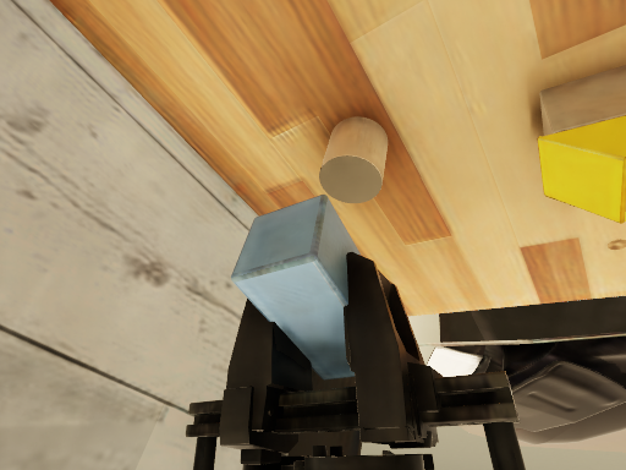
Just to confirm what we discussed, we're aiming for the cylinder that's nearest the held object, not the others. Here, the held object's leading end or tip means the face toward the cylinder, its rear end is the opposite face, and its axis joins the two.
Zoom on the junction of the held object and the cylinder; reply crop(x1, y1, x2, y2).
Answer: crop(210, 100, 470, 360)
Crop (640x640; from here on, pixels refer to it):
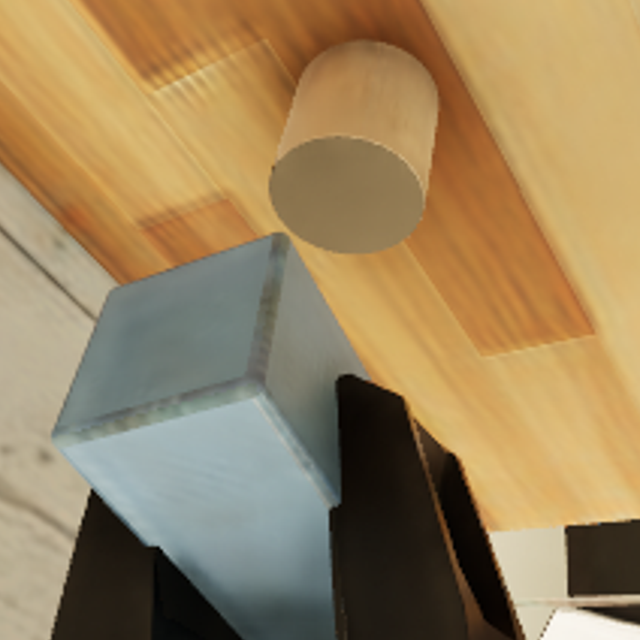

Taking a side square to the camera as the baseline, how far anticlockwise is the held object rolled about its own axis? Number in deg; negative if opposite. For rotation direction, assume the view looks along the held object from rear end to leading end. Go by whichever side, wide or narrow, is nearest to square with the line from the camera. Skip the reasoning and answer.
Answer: +32

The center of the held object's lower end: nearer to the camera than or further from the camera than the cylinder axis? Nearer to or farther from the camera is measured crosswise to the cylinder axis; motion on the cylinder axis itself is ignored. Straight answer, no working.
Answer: further

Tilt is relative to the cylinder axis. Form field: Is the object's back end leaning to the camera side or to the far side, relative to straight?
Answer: The back end leans 9° to the camera side.

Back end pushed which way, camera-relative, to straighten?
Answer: Away from the camera.

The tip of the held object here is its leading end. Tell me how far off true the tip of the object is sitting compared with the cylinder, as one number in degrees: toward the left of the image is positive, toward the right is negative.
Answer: 3°

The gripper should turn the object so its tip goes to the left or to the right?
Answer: So the tip goes to the right.
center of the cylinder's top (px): [345, 200]
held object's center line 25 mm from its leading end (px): [270, 544]
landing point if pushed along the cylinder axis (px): [338, 205]
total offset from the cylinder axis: 1.9 mm
